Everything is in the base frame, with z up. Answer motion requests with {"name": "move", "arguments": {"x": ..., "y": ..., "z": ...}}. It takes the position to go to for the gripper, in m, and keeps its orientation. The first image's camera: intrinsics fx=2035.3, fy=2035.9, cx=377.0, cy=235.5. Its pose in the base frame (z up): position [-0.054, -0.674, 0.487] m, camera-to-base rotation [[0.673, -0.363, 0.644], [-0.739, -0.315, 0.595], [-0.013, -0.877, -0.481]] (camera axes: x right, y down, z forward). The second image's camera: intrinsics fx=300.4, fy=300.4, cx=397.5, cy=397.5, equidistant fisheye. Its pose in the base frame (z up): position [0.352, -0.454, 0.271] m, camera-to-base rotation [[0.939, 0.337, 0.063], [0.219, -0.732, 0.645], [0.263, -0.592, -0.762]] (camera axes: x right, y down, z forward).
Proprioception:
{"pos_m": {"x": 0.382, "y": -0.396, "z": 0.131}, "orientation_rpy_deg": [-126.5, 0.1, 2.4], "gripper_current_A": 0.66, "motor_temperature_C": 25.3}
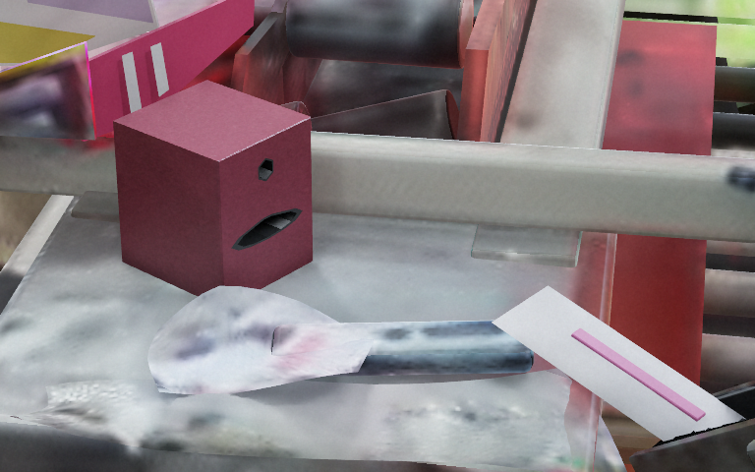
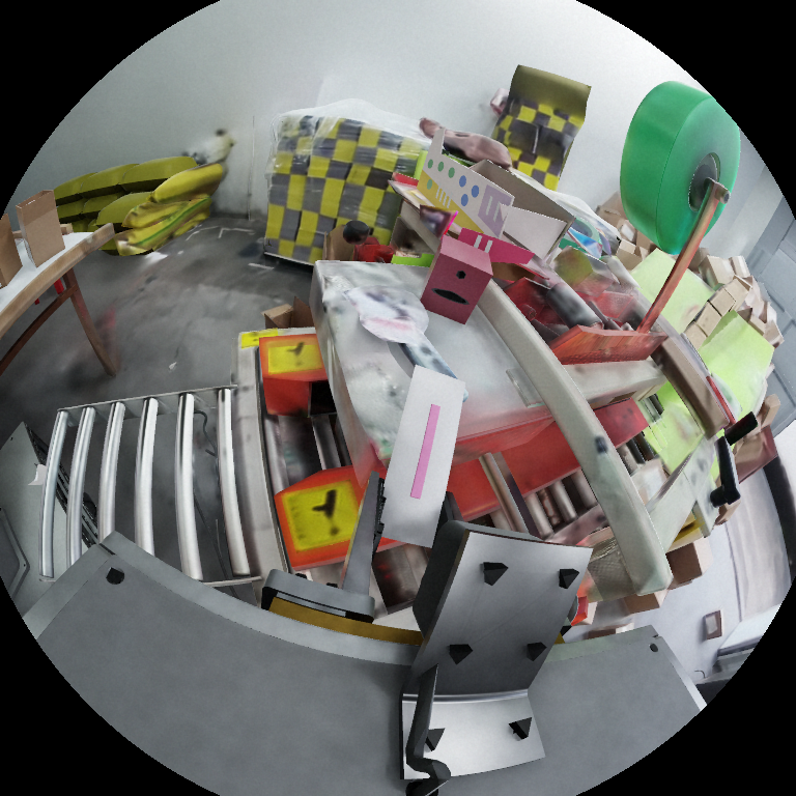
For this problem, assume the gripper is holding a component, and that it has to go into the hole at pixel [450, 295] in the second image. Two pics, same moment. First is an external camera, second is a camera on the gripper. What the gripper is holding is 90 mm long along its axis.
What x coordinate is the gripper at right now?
0.382
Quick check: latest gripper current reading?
0.66 A
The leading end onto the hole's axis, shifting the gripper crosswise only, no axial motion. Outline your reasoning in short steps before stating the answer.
Now at {"x": 0.382, "y": -0.396, "z": 0.131}
Move by {"x": 0.005, "y": 0.000, "z": -0.014}
x: 0.382 + 0.005 = 0.387
y: -0.396 + 0.000 = -0.396
z: 0.131 - 0.014 = 0.117
So: {"name": "move", "arguments": {"x": 0.387, "y": -0.396, "z": 0.117}}
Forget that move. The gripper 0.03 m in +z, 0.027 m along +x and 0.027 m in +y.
{"name": "move", "arguments": {"x": 0.409, "y": -0.369, "z": 0.161}}
